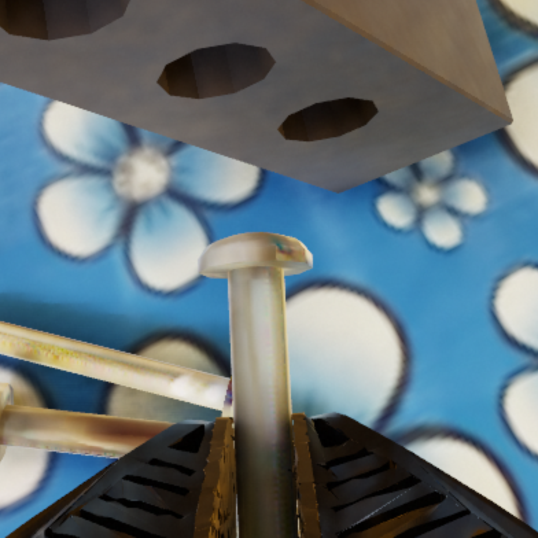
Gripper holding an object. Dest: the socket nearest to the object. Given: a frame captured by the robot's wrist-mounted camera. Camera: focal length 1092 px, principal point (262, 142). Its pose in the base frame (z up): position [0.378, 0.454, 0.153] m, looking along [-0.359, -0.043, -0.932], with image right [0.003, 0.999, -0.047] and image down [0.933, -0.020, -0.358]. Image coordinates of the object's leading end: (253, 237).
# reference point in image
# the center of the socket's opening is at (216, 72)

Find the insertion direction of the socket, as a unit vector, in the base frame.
[-0.98, -0.20, 0.00]

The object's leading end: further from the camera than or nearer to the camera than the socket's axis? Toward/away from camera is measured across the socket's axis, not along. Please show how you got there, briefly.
Leading end at (253, 237), socket at (216, 72)
Gap along the axis ≈ 19.9 mm
Pushed straight in, it lands at (217, 63)
Its miss has a component of 8.0 px nearer to the camera
Scale that way ≈ 3.94 px/mm
Offset = 8.0 / 3.94 = 2.0 mm
Answer: nearer

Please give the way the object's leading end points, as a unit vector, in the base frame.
[-1.00, -0.04, 0.09]

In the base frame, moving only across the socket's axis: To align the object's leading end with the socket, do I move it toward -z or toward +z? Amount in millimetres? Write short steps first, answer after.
Move to the right ≈ -0.3 mm, along [-0.20, 0.98, 0.00]
Move further from the camera ≈ 2.0 mm, along [0.00, 0.00, -1.00]
z: -0.3 × 0.0 + 2.0 × -1.0 = -2.0 mm
Answer: -z, 2.0 mm

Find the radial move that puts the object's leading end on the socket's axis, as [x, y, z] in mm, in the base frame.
[0.1, -0.3, -2.0]

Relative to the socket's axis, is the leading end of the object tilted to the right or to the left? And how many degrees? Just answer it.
right, 9 degrees

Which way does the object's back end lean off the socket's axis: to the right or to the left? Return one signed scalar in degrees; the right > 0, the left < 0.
-9

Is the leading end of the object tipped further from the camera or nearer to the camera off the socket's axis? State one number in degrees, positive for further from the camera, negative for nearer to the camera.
-5

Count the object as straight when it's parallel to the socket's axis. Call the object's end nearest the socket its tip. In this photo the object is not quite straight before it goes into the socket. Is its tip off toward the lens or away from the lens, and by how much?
Toward the lens, 5°
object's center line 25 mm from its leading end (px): (266, 494)
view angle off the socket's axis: 65 degrees
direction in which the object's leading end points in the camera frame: [-0.05, -0.96, 0.28]
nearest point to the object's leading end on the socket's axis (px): (252, 243)
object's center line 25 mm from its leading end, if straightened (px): (306, 489)
